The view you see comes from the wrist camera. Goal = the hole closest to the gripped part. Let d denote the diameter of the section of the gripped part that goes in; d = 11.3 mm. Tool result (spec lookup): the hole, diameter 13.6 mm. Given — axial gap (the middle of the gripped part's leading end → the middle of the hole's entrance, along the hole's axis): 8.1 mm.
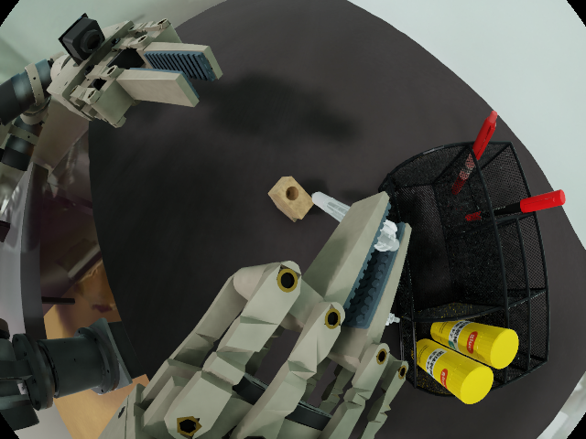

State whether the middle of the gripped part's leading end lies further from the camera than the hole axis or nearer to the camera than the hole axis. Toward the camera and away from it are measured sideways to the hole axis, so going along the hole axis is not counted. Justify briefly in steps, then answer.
Leading end at [313, 195], hole at [292, 193]
Gap along the axis ≈ 8.1 mm
Pushed straight in, it lands at [309, 195]
Its miss has a component of 16.9 px further from the camera
Scale that way ≈ 0.91 px/mm
Offset = 16.9 / 0.91 = 18.6 mm
Answer: further
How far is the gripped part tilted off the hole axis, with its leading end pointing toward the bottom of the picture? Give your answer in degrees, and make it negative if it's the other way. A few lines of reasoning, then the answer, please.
Leading end at [313, 195]
50 mm back along its center line: [328, 204]
If it were straight, that would be at [348, 198]
The difference has a component of 7.5 px toward the bottom of the picture
At about 1.3 px/mm, that's 7.5 / 1.3 = 5.8 mm
Its tail end leans asin(5.8 / 50) = 7° that way, so its leading end points toward the top of the picture
Answer: -7
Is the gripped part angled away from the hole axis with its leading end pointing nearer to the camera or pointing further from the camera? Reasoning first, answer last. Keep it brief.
Leading end at [313, 195]
50 mm back along its center line: [328, 204]
If it were straight, that would be at [348, 198]
The difference has a component of 16.5 px nearer to the camera
At about 1.02 px/mm, that's 16.5 / 1.02 = 16.2 mm
Its tail end leans asin(16.2 / 50) = 19° that way, so its leading end points further from the camera
Answer: further
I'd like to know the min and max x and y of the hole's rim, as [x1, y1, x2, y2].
[285, 186, 298, 200]
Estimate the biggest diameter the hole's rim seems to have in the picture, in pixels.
14 px
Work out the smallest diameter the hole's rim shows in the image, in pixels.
13 px
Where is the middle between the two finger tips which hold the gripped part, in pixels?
[380, 220]
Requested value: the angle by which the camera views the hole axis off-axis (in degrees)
28°
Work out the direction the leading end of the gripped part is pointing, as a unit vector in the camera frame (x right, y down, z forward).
[-0.14, -0.23, 0.96]
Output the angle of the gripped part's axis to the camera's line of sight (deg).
15°
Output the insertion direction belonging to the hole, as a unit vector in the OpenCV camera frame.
[-0.46, -0.13, 0.88]
